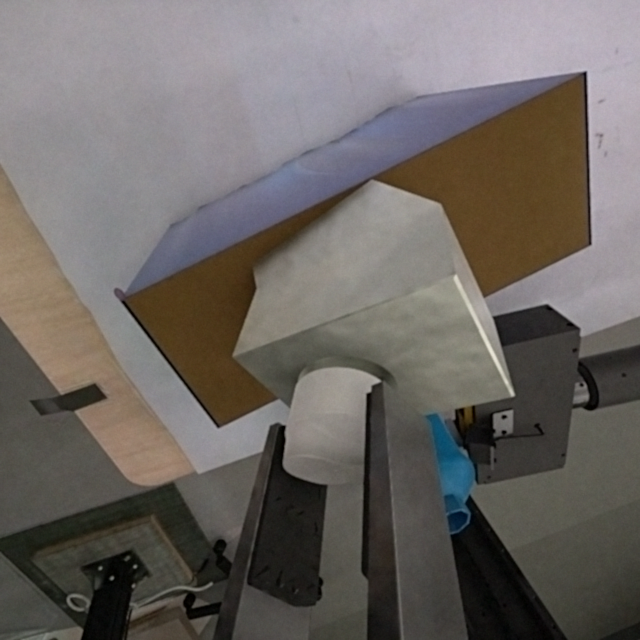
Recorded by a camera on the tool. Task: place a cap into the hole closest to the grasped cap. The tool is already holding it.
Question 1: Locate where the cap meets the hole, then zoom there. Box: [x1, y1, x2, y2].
[240, 290, 450, 500]
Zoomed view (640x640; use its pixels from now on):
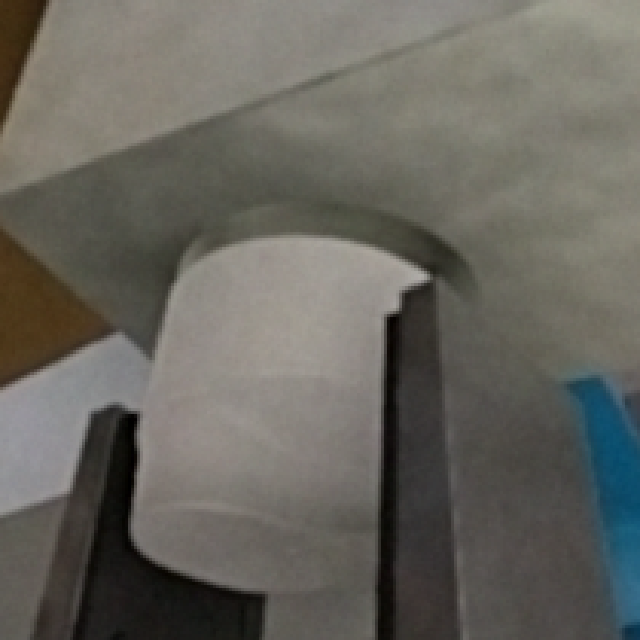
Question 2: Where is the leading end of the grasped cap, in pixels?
(312, 329)
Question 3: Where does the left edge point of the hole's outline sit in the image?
(177, 285)
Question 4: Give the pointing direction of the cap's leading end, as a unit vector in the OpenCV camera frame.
[0.12, -0.69, 0.71]
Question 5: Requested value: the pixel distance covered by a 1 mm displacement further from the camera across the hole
5.1
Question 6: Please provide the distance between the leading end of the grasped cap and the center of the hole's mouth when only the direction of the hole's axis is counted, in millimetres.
8
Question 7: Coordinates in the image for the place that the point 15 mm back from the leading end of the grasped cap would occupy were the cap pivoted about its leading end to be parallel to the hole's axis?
(300, 458)
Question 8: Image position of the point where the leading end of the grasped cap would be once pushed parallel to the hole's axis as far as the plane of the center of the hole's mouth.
(317, 272)
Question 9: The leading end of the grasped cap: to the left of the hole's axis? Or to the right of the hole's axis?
Left
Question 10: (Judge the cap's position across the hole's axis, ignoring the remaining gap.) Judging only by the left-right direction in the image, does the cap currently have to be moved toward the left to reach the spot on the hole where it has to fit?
No
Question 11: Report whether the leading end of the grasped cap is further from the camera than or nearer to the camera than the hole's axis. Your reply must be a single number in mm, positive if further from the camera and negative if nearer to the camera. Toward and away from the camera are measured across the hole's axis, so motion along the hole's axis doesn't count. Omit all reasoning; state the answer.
-5
